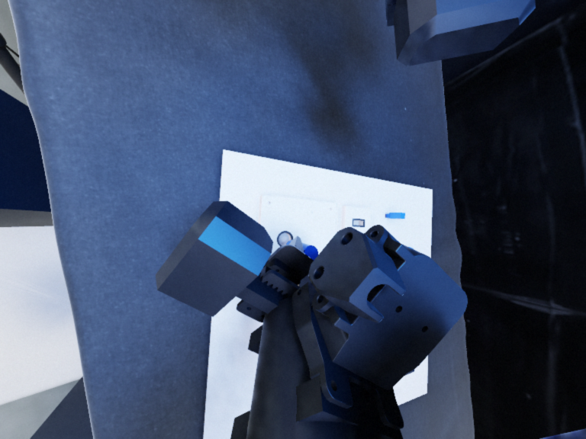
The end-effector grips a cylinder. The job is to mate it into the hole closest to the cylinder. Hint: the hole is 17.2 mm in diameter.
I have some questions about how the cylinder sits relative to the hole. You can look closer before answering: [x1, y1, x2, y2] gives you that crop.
[250, 190, 350, 290]
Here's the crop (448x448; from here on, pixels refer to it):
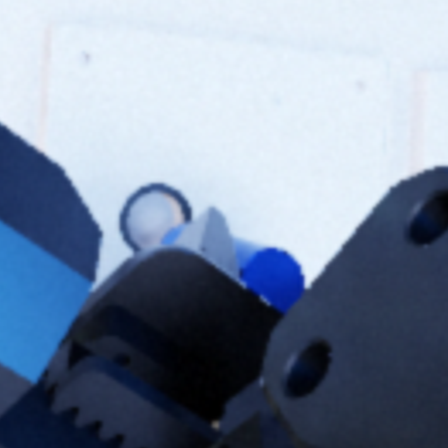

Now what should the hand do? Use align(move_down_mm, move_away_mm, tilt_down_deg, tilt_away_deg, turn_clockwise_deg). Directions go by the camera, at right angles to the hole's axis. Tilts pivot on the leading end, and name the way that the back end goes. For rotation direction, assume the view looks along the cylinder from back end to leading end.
align(-6.4, -3.0, -1, 0, 0)

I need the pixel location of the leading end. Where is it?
(185, 253)

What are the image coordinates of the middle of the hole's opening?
(156, 221)

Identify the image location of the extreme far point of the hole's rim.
(183, 229)

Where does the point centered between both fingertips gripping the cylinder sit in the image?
(225, 241)

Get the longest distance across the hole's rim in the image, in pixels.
60 px

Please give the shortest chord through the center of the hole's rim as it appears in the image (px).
56 px

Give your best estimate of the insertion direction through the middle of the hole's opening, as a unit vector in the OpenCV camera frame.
[-0.38, 0.01, 0.92]

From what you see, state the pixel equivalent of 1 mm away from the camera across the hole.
3.3

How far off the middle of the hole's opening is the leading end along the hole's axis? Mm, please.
Can't tell exactly from this far: roughly 8 to 34 mm. A closer look would help.

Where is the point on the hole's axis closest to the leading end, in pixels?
(181, 227)

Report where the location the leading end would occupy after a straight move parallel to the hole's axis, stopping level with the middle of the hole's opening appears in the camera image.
(159, 245)

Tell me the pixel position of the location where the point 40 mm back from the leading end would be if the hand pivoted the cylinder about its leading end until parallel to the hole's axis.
(253, 274)

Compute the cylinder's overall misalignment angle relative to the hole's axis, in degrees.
1°
